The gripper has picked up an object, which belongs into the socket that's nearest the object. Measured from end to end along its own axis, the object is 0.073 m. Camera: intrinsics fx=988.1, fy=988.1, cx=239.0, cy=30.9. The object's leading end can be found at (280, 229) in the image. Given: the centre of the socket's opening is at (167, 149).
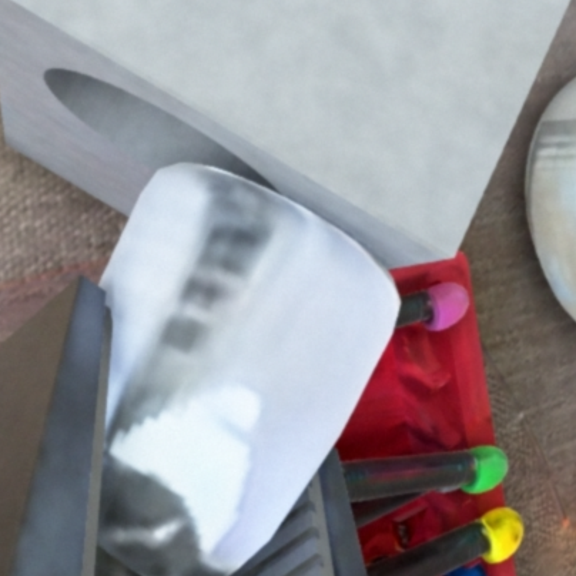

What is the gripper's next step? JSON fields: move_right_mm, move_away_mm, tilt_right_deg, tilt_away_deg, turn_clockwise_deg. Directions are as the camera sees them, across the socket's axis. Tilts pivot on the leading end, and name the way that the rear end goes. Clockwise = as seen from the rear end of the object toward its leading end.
{"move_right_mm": -21.5, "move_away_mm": -3.9, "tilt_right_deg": 0, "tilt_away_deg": 2, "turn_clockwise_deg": 0}
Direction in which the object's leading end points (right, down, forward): [0.47, -0.80, 0.38]
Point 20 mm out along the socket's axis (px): (100, 263)
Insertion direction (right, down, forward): [0.48, -0.81, 0.35]
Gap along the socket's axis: 1.3 mm
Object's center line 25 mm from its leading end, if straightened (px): (203, 377)
